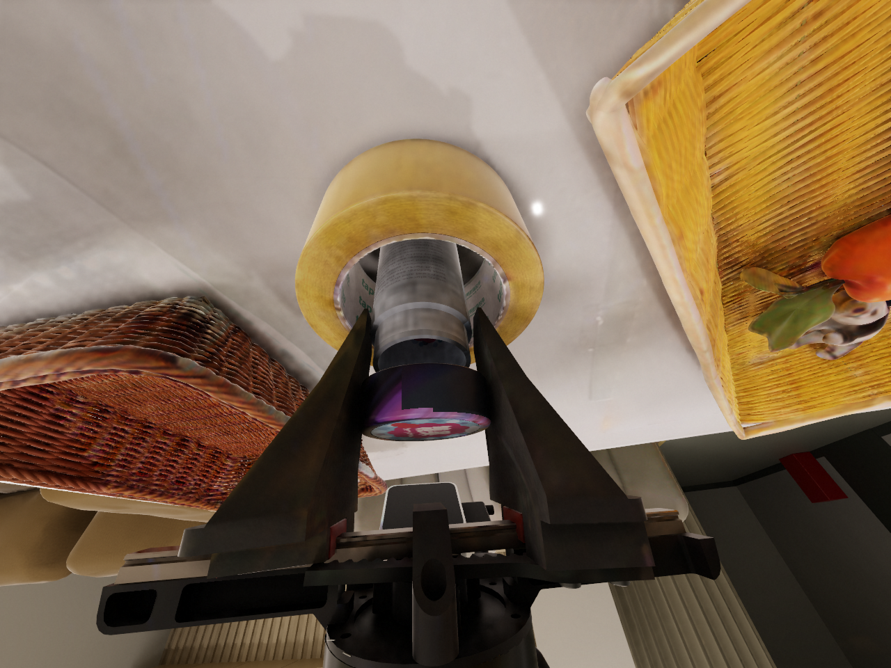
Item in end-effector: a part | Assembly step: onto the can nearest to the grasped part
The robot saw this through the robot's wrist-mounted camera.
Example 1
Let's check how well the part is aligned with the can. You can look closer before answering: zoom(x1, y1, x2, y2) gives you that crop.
zoom(300, 300, 490, 490)
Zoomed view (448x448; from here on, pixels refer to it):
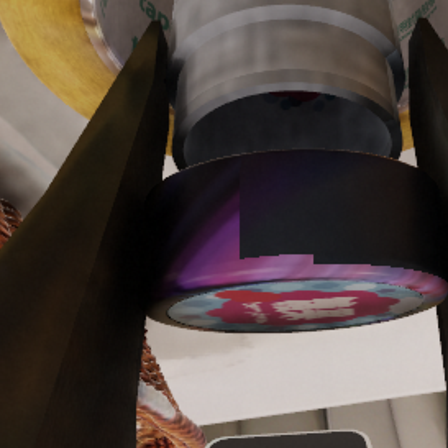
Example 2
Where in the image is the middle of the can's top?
[289, 154]
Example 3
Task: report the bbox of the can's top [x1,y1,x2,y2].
[172, 82, 402, 208]
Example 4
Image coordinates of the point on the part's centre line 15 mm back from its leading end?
[297, 295]
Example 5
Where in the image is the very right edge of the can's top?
[403, 149]
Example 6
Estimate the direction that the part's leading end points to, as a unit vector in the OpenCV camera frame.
[-0.06, -0.87, 0.48]
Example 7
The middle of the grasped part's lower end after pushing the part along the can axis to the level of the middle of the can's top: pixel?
[293, 164]
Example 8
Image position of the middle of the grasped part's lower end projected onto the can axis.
[290, 194]
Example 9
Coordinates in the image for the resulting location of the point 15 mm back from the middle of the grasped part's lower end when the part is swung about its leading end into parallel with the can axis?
[297, 290]
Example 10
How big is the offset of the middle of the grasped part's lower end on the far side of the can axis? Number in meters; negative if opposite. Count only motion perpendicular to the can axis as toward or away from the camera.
0.004
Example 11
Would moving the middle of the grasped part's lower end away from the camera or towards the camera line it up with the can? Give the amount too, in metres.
towards, 0.004 m
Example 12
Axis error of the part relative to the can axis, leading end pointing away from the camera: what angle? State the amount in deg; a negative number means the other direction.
-9.8
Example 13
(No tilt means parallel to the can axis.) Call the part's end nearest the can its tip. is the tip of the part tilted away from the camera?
no
